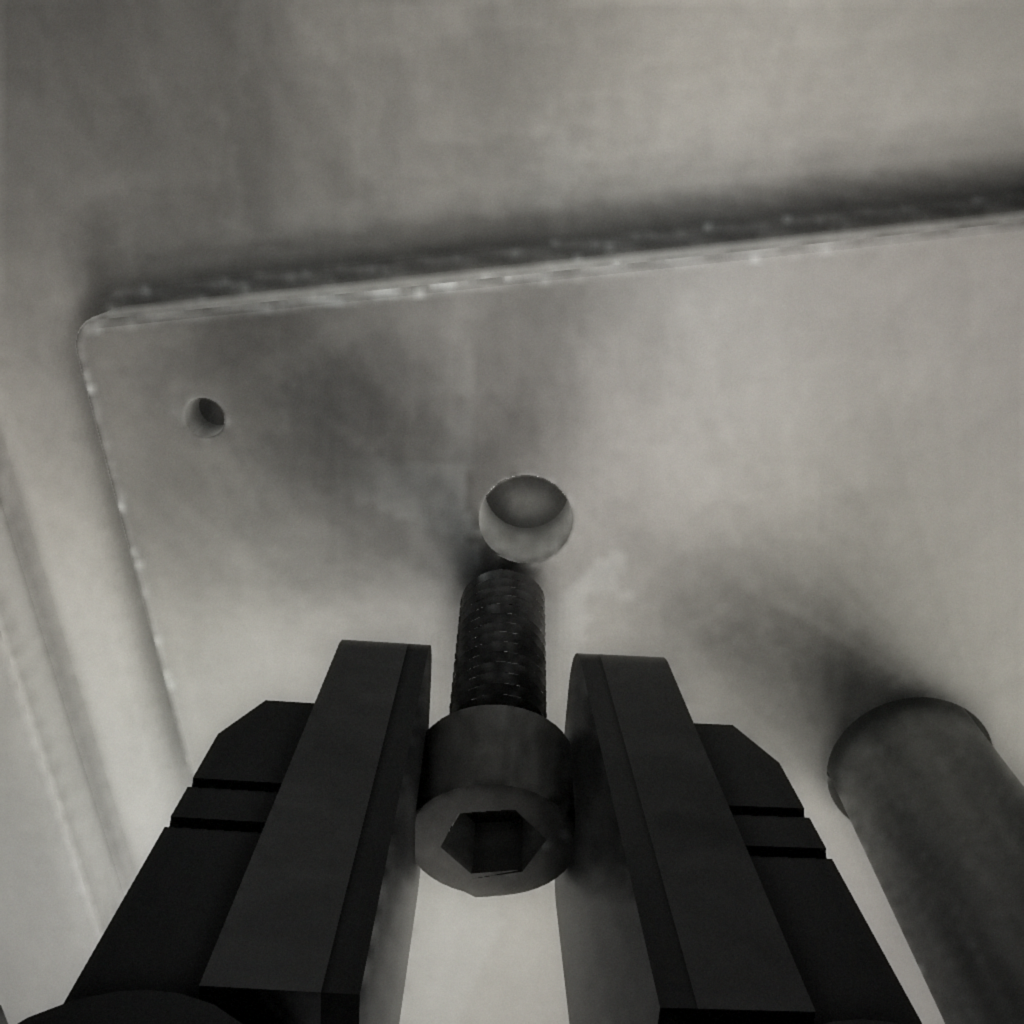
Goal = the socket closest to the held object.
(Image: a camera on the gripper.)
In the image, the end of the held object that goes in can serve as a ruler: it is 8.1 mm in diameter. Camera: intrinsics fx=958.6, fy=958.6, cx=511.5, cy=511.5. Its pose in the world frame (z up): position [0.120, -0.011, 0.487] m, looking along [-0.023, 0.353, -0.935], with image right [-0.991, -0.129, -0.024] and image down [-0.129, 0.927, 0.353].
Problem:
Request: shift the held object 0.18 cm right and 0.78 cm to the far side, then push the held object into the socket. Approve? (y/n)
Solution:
No. That move goes the wrong way. Swing the held object's back end 12 deg to the near side, pivoting on its leading end. Shift the held object 0.18 cm right and 0.78 cm to the near side. Then push it straight in.
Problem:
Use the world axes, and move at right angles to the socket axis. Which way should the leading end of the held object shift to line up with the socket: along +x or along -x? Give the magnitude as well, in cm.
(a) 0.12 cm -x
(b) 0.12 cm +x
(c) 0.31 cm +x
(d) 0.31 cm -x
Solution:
a
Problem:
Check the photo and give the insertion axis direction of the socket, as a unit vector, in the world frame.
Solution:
[0.00, 0.00, -1.00]
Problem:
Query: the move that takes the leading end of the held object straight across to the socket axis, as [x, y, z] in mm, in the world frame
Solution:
[-1.2, -7.9, 0.0]
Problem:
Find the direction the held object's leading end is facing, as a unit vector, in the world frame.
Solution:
[0.03, -0.21, -0.98]
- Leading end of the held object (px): [502, 601]
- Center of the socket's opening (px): [525, 520]
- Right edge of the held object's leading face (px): [544, 603]
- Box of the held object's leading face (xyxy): [460, 567, 544, 633]
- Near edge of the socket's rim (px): [528, 476]
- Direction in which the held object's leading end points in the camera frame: [0.02, -0.55, 0.84]
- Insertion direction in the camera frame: [0.02, -0.35, 0.94]
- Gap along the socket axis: 0.22 cm
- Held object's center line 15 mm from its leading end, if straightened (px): [496, 681]
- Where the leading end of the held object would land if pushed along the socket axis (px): [503, 591]
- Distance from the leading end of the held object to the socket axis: 0.80 cm
